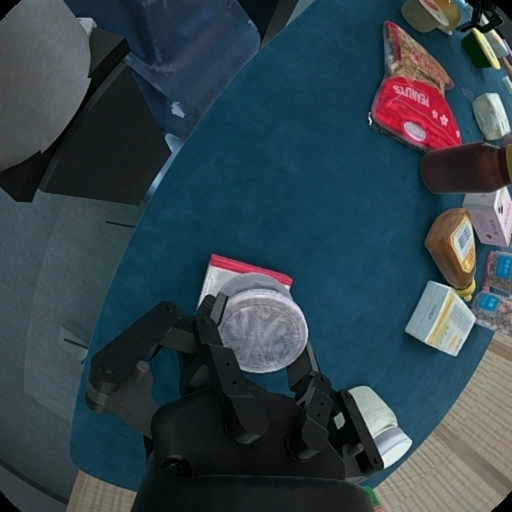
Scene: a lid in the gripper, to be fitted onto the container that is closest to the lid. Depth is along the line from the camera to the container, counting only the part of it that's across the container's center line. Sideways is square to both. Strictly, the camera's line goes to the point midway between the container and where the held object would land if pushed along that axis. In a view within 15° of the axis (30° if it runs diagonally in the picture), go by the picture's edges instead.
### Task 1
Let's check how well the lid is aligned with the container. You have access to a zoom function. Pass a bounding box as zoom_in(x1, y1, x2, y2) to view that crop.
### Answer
zoom_in(170, 240, 320, 390)
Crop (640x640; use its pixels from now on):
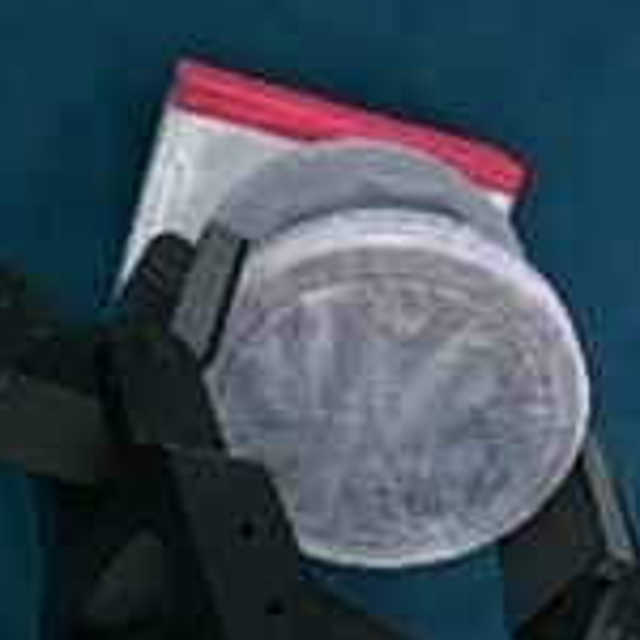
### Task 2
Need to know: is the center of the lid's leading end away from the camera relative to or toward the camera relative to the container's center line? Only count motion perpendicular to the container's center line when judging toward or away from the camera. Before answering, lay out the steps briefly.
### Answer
Leading end at (384, 387), container at (371, 342)
Gap along the axis ≈ 9.3 mm
Pushed straight on, it lands at (372, 362)
Its miss has a component of 19.4 px away from the camera
Scale that way ≈ 5.25 px/mm
Offset = 19.4 / 5.25 = 3.7 mm
Final answer: away
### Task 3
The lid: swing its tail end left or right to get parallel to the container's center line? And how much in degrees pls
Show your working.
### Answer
Leading end at (384, 387)
10 mm back along its center line: (384, 422)
If it were straight, that would be at (398, 416)
The difference has a component of 15.9 px left
At about 6.62 px/mm, that's 15.9 / 6.62 = 2.4 mm
Its tail end leans asin(2.4 / 10) = 14° that way, so its leading end points right
Final answer: right, 14 deg
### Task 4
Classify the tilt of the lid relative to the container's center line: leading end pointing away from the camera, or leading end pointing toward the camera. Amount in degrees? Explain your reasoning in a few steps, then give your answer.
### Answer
Leading end at (384, 387)
10 mm back along its center line: (384, 422)
If it were straight, that would be at (398, 416)
The difference has a component of 0.4 px away from the camera
At about 5.57 px/mm, that's 0.4 / 5.57 = 0.1 mm
Its tail end leans asin(0.1 / 10) = 1° that way, so its leading end points toward the camera
Final answer: toward, 1 deg
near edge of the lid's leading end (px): (303, 223)
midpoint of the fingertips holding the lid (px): (379, 378)
